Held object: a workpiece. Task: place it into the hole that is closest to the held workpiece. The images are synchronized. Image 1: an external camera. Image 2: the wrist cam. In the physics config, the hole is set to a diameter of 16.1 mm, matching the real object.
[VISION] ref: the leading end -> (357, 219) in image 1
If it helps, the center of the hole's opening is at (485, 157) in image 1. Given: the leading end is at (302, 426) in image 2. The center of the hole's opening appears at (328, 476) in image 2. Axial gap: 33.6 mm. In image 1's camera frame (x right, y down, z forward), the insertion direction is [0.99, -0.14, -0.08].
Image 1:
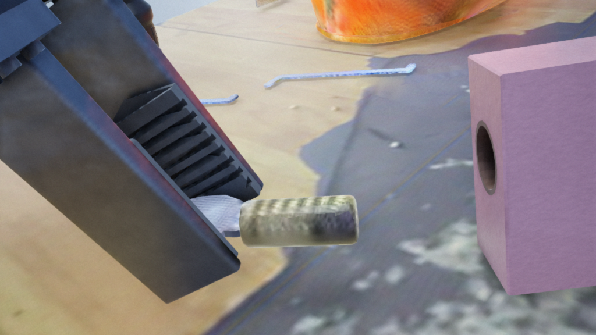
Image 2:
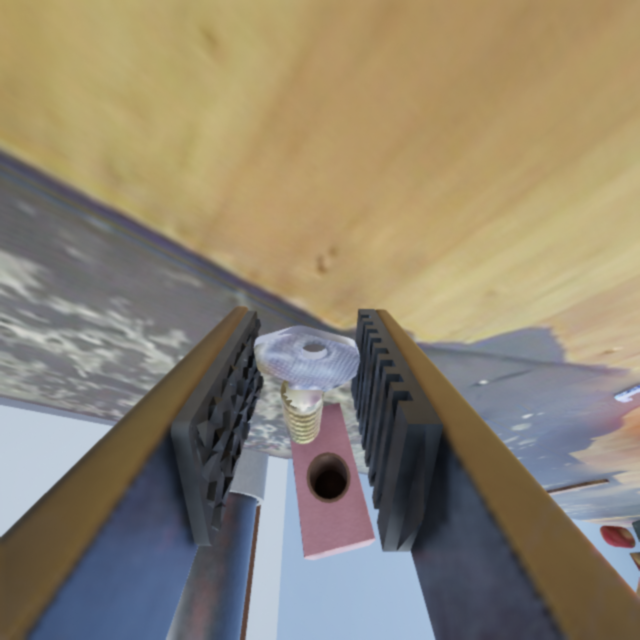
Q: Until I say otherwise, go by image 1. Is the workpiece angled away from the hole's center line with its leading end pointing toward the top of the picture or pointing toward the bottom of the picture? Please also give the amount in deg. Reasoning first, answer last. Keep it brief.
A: Leading end at (357, 219)
30 mm back along its center line: (241, 224)
If it were straight, that would be at (240, 234)
The difference has a component of 9.4 px toward the top of the picture
At about 3.9 px/mm, that's 9.4 / 3.9 = 2.4 mm
Its back end leans asin(2.4 / 30) = 5° that way, so its leading end points toward the bottom of the picture
Answer: Down, 5°
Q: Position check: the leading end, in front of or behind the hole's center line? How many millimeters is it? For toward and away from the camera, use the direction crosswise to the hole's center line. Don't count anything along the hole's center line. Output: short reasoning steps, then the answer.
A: Image 1: leading end at (357, 219), hole at (485, 157)
Image 2: leading end at (302, 426), hole at (328, 476)
Let g be the gap along the axis, d the offset away from image 1's camera, and s the offset downward in image 1
s ≈ 11.0 mm
In image 1 it looks 32.1 mm out along the axis: 0.97 g + 0.24 d - 0.01 s = 32.1
In image 2 it looks -5.6 mm across the axis (right is positive): 0.92 d - 0.4 s = -5.6
Solving: g = 33.5 mm, d = -1.3 mm
Answer: In front, 1.3 mm
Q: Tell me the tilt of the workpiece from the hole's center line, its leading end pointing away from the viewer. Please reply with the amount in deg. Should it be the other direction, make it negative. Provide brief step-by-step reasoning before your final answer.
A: If it were straight, the workpiece would be seen about 89° from end-on
It's seen about 94° from end-on
Its back end leans 94 - 89 = 5° away from the viewer, so its leading end points toward the viewer
Answer: -5
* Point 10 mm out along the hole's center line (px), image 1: (445, 163)
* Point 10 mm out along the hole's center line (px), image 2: (327, 470)
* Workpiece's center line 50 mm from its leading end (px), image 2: (302, 341)
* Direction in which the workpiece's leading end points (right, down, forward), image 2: [-0.05, 0.66, 0.75]
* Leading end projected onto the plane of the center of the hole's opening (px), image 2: (311, 455)
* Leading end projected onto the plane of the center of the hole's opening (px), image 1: (493, 201)
